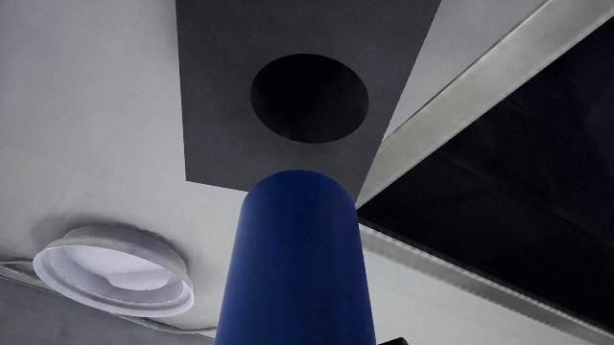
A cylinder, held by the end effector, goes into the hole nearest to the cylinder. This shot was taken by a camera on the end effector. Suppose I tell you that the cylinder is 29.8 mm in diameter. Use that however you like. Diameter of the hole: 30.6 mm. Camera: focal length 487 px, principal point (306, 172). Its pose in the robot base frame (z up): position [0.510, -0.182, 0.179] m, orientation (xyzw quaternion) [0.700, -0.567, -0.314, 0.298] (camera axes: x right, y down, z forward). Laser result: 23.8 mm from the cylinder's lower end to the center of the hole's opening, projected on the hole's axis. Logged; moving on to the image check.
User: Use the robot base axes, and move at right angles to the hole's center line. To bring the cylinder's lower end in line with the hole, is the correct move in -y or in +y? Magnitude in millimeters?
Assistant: 2.6 mm +y

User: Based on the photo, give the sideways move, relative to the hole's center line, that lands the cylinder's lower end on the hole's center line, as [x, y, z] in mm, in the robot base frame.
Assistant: [17.7, 2.6, 0.0]

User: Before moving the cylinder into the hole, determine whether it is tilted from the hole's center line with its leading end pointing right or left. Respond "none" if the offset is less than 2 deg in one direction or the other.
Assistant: Left

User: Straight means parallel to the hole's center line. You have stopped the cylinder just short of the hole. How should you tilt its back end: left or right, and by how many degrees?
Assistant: Left, 4°

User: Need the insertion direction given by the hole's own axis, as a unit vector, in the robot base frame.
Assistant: [0.00, 0.00, -1.00]

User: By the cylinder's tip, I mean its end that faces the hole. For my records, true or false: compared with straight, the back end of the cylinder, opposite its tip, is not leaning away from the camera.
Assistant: True

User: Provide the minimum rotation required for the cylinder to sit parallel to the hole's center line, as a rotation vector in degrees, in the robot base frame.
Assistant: [-2, -22, 0]

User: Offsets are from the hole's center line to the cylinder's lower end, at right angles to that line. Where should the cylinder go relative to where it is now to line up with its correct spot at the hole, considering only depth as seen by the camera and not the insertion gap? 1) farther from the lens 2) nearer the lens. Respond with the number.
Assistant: 2

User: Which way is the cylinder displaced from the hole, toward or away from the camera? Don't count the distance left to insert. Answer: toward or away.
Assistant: away

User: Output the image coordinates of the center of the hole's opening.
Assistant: (309, 102)

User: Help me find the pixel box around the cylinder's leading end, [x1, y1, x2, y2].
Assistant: [240, 168, 356, 264]

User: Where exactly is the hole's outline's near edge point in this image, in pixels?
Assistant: (315, 54)

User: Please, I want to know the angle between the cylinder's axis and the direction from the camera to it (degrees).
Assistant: 36

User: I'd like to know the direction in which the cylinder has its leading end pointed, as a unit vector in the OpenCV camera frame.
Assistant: [0.00, -0.50, 0.86]

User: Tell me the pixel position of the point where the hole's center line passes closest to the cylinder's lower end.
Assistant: (298, 175)

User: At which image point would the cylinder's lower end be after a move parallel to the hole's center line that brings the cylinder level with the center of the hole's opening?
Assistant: (307, 149)
